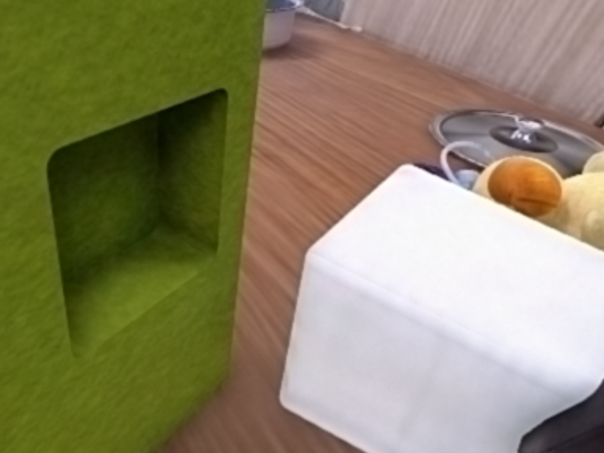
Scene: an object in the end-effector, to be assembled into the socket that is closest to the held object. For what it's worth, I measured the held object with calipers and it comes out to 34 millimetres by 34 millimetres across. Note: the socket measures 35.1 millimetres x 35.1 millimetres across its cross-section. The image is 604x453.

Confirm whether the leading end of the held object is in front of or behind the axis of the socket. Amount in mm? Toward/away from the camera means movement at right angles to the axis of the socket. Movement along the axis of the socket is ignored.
behind, 21.9 mm

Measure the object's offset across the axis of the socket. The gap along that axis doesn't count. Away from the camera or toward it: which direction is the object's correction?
Toward the camera.
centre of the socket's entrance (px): (153, 220)
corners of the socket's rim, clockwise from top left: (43, 153), (229, 85), (216, 259), (73, 364)

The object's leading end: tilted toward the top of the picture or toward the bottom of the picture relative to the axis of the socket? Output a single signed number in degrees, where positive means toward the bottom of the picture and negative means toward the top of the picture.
-1
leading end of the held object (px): (339, 280)
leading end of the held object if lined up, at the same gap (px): (286, 289)
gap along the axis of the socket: 24.4 mm
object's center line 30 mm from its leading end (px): (524, 372)
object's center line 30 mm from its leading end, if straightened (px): (526, 369)
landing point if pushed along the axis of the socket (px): (226, 225)

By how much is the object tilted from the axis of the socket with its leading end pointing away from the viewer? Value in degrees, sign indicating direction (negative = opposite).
0
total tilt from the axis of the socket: 1 degree
